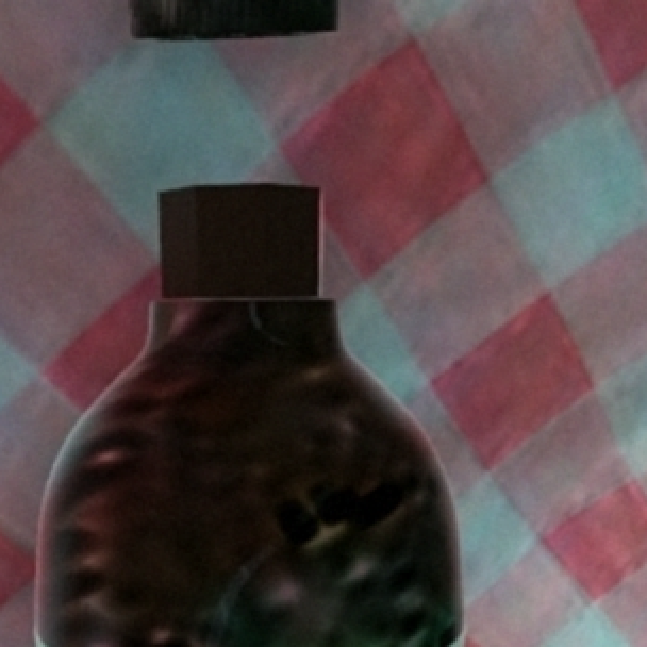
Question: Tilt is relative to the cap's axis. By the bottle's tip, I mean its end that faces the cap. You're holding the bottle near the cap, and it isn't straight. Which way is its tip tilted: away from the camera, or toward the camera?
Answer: away

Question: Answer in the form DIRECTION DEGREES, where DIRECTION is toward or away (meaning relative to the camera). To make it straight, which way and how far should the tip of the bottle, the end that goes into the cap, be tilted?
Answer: toward 13
